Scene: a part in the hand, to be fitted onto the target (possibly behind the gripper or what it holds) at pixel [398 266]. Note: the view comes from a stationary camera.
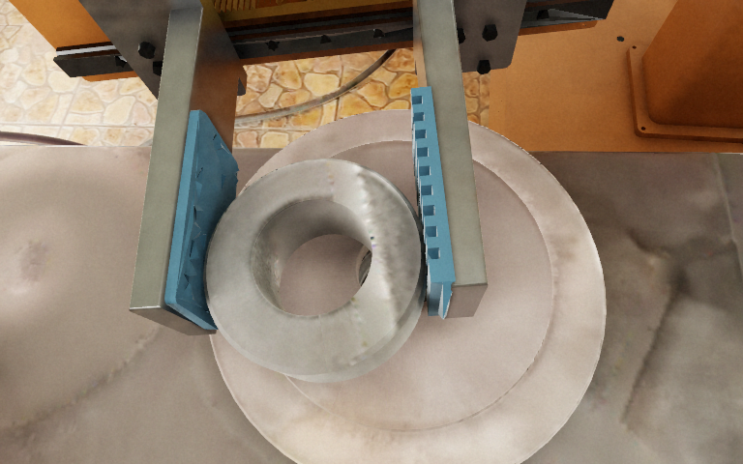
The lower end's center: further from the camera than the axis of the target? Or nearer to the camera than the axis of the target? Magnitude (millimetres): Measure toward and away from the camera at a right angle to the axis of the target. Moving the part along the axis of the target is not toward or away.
Nearer, 5.3 mm

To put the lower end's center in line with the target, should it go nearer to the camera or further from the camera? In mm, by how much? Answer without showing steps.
Further, 5.3 mm

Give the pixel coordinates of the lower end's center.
[329, 282]

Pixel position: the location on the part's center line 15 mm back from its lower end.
[315, 259]

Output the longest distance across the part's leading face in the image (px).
195 px

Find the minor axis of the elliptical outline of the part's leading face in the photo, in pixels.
180 px

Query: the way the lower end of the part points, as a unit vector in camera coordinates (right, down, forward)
[0.10, 0.39, 0.92]

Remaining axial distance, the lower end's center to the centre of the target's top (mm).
19.0 mm

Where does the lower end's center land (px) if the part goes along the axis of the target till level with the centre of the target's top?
[341, 303]

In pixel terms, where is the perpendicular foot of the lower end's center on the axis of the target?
[396, 239]

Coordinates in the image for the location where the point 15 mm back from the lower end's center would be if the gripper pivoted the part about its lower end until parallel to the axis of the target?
[317, 259]
